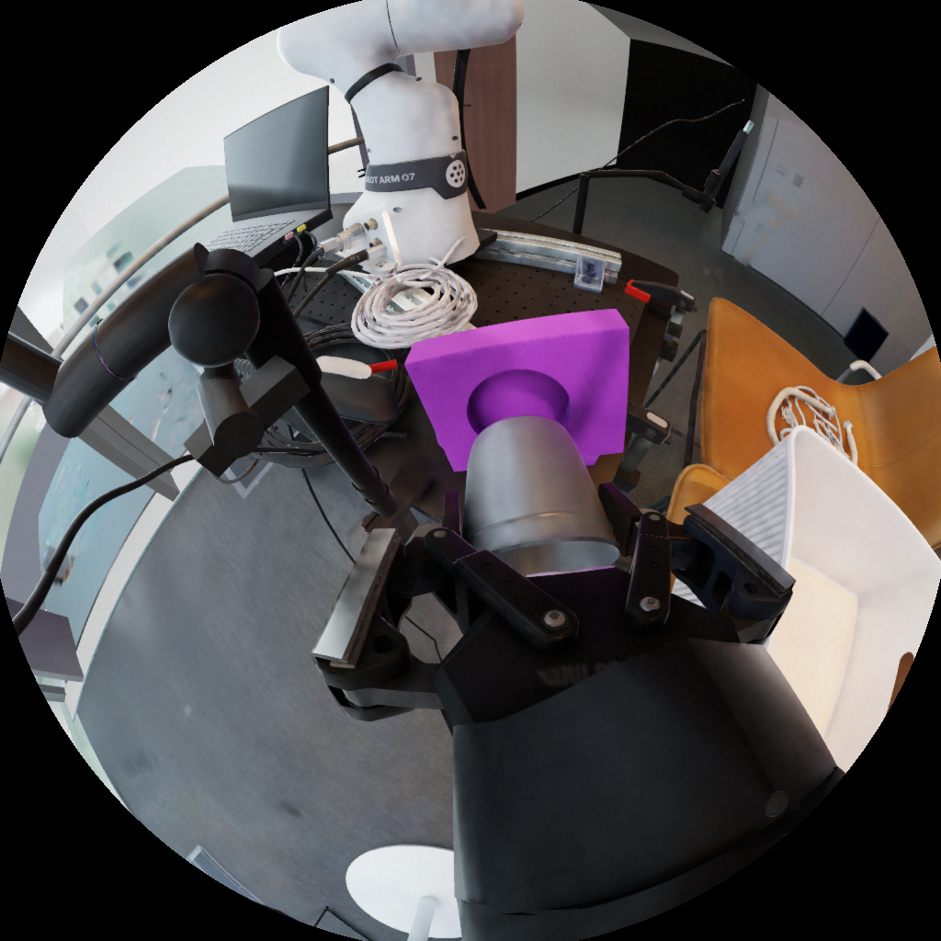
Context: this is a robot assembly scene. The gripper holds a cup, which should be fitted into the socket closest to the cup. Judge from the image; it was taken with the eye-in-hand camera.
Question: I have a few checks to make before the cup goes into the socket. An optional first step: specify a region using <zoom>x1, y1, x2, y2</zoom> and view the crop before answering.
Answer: <zoom>400, 300, 700, 600</zoom>
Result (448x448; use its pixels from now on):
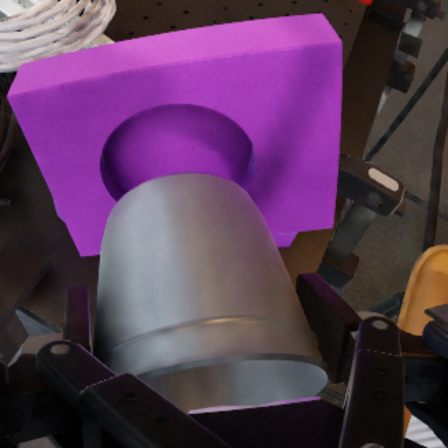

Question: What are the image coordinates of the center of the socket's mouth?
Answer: (178, 170)

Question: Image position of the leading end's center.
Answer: (180, 220)

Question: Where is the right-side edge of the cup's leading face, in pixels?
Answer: (252, 212)

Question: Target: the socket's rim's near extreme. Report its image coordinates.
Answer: (175, 103)

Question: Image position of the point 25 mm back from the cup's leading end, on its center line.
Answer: (190, 276)

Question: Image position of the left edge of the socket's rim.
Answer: (100, 173)

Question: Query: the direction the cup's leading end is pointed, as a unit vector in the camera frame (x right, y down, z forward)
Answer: [-0.05, -0.83, 0.56]

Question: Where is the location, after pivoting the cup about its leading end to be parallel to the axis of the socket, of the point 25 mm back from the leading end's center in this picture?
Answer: (181, 272)

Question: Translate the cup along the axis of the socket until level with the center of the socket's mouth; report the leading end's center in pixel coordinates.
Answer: (178, 175)

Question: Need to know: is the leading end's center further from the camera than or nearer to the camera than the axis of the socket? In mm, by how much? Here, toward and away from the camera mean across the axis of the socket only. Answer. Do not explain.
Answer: Further, 3.0 mm

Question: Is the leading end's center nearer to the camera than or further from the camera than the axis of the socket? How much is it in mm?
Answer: Further, 3.0 mm

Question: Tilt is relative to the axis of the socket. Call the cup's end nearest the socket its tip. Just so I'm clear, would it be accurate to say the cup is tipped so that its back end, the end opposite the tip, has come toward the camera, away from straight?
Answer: No

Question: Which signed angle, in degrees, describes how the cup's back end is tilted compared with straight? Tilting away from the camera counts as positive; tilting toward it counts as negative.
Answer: +6.9°

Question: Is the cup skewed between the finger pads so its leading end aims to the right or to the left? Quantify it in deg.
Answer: Left, 0.4°

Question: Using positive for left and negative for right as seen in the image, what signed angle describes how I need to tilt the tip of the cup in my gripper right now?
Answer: -6.9°

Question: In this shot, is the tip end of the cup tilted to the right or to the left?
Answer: It's tilted to the left.

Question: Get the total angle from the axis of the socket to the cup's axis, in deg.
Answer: 9.8°
